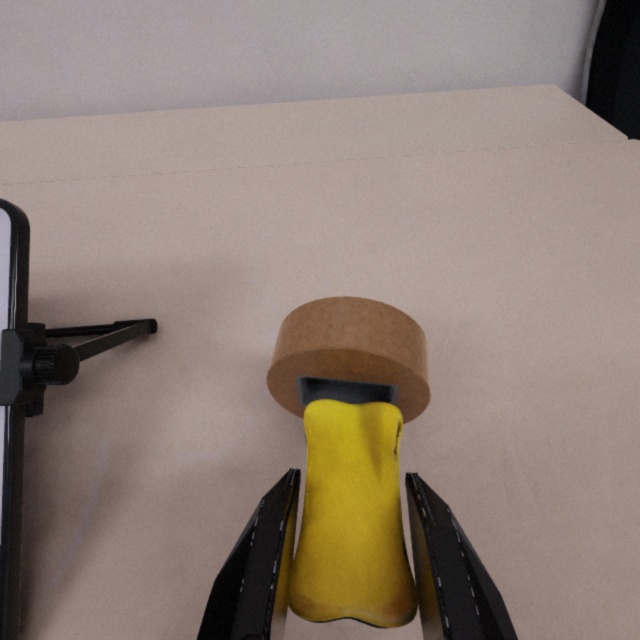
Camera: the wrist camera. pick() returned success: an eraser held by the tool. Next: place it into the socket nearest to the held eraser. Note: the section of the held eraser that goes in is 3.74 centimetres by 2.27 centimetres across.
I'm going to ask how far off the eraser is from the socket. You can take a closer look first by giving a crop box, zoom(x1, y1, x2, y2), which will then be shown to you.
zoom(160, 290, 510, 640)
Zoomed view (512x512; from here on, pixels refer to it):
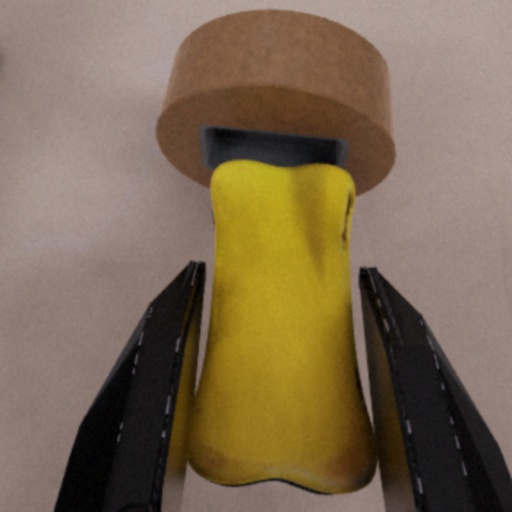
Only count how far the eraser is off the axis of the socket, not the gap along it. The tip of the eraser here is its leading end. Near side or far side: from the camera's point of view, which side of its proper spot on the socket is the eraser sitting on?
Near side
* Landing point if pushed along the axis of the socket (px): (282, 150)
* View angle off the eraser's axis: 64°
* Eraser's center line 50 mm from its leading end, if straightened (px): (261, 388)
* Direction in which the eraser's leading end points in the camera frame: [0.06, -0.77, 0.63]
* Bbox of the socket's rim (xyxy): [203, 126, 344, 181]
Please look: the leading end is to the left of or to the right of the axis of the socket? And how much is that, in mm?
Right, 3.0 mm
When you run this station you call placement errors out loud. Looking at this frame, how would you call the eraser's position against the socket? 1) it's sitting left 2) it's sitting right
2
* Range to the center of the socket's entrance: 15.8 cm
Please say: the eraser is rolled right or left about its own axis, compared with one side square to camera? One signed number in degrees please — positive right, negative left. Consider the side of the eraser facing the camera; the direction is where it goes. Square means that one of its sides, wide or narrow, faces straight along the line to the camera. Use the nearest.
2
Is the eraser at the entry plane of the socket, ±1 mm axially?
No
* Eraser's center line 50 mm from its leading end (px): (279, 391)
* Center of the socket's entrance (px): (272, 155)
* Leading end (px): (280, 176)
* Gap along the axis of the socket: 8.0 mm
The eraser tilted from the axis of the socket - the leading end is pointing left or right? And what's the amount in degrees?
Left, 4°
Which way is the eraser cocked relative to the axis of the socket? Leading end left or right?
Left
